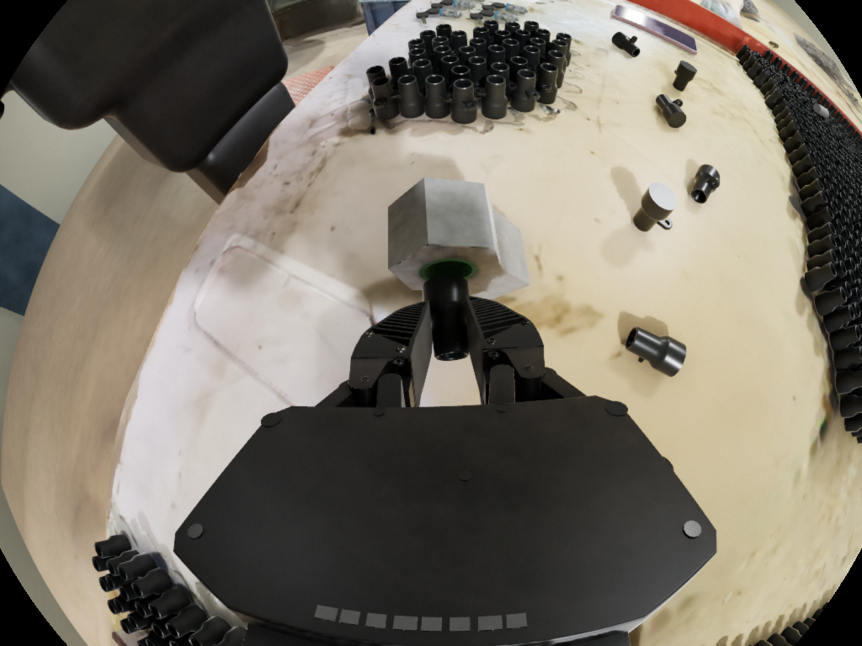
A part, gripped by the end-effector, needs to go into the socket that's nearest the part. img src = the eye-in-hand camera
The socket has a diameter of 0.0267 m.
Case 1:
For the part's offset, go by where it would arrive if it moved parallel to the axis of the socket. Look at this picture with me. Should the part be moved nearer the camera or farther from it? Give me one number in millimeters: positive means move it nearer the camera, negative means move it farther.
+6 mm
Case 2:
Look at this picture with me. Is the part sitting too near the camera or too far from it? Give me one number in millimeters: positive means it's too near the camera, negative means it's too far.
-6 mm
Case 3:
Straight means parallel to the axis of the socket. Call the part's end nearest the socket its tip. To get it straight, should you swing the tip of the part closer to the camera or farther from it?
closer
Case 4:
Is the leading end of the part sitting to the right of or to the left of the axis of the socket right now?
left
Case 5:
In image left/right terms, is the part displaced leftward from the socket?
Yes
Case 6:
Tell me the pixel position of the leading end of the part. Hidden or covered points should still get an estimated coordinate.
[445, 286]
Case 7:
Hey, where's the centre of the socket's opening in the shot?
[448, 271]
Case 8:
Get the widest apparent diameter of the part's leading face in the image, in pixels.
46
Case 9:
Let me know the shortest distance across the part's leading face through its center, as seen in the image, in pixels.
20
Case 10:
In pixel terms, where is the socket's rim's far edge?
[448, 281]
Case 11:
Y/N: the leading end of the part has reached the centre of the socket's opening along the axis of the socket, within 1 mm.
no
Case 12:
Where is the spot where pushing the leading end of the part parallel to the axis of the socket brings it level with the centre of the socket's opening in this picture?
[444, 276]
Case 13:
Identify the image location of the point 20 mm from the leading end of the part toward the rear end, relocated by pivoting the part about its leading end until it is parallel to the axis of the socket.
[447, 320]
